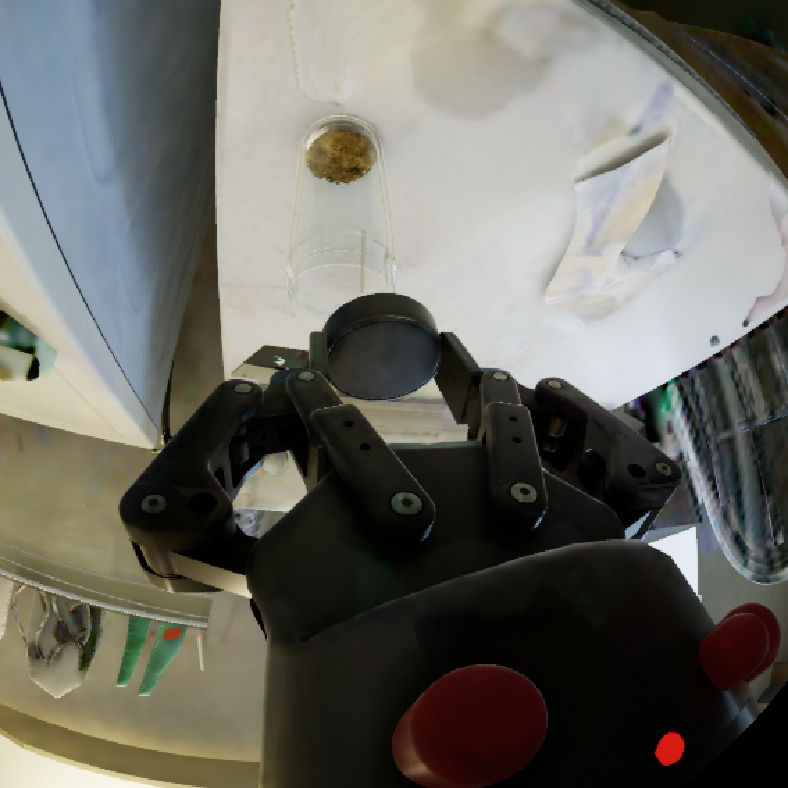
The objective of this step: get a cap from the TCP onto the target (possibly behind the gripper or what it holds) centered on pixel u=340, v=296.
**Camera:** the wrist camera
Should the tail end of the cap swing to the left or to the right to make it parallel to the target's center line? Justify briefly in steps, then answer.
Leading end at (379, 339)
10 mm back along its center line: (382, 356)
If it were straight, that would be at (379, 360)
The difference has a component of 2.1 px to the right
At about 2.42 px/mm, that's 2.1 / 2.42 = 0.9 mm
Its tail end leans asin(0.9 / 10) = 5° that way, so its leading end points to the left
Answer: Left
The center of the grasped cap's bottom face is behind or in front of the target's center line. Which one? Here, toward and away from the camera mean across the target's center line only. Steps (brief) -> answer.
Leading end at (379, 339), target at (340, 296)
Gap along the axis ≈ 12.7 mm
Pushed straight on, it lands at (378, 314)
Its miss has a component of 18.0 px away from the viewer
Scale that way ≈ 1.26 px/mm
Offset = 18.0 / 1.26 = 14.3 mm
Answer: Behind
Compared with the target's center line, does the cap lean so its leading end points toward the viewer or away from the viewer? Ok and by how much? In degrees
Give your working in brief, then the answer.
If it were straight, the cap would be seen about 62° from end-on
It's seen about 44° from end-on
Its tail end leans 62 - 44 = 18° toward the viewer, so its leading end points away from the viewer
Answer: Away, 18°
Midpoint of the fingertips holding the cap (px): (380, 349)
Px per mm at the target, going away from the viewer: 1.4
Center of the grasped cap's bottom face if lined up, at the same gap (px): (339, 322)
